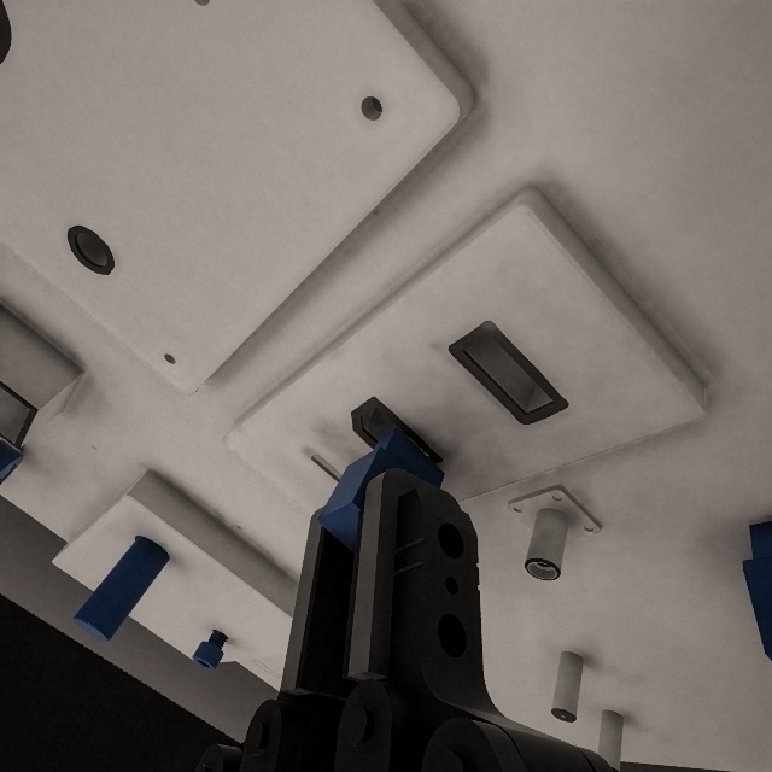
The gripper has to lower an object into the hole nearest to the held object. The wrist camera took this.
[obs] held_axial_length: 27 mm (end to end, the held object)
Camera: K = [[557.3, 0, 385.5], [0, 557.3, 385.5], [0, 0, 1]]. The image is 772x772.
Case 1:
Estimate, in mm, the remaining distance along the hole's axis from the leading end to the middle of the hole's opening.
3 mm
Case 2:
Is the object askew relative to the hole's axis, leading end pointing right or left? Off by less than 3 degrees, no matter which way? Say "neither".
neither
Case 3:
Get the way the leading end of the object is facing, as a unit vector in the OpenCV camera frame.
[0.32, -0.57, 0.76]
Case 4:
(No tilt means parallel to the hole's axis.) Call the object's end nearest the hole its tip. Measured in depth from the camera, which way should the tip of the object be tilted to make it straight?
Toward the camera
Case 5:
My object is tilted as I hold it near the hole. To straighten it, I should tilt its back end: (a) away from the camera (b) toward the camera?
a
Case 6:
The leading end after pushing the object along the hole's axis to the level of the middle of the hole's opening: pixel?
[413, 448]
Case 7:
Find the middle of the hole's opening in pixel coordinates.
[390, 438]
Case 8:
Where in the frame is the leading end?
[410, 456]
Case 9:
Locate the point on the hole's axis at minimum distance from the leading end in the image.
[386, 446]
